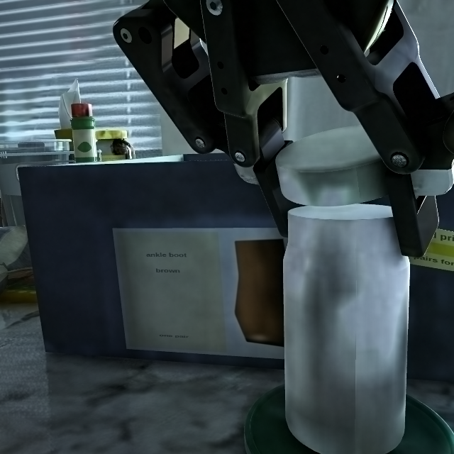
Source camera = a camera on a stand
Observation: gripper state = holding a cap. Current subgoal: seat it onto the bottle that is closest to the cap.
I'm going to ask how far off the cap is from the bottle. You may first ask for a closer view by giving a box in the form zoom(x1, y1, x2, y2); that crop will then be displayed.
zoom(220, 70, 440, 290)
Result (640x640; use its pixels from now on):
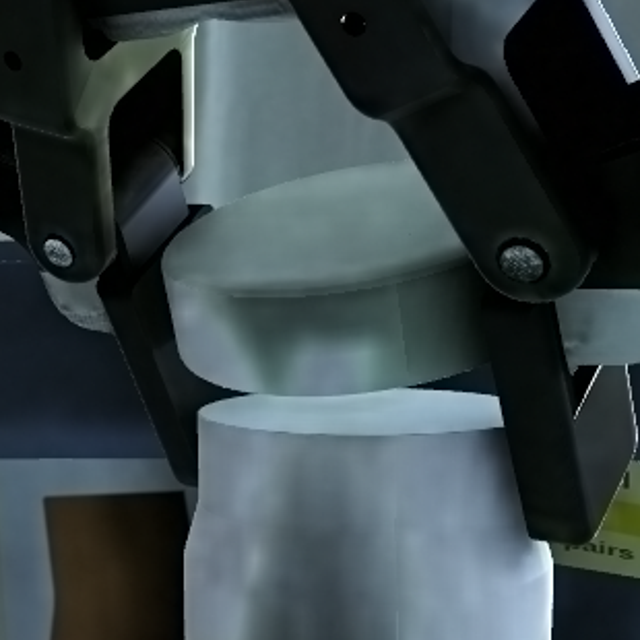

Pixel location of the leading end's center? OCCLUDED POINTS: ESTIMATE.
[366, 314]

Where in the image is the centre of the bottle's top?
[363, 408]

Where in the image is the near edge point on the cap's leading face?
[375, 392]

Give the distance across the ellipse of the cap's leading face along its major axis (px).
396 px

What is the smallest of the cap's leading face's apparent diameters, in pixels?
139 px

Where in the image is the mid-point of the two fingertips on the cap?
[395, 483]

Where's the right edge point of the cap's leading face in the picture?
[570, 285]

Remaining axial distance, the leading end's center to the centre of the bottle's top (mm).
12 mm

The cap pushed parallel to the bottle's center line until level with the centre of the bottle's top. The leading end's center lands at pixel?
[365, 408]

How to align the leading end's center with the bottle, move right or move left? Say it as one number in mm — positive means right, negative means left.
0

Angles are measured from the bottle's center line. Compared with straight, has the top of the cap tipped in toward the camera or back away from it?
It has tipped 17 degrees in toward the camera.

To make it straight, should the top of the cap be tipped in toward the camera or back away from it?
It should be tipped 17 degrees back away from the camera.

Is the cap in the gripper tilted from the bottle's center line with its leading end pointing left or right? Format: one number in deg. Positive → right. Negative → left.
8

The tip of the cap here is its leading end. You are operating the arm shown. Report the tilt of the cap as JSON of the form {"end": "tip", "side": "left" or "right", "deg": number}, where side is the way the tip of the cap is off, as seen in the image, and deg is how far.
{"end": "tip", "side": "right", "deg": 8}

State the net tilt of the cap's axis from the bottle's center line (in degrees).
19°
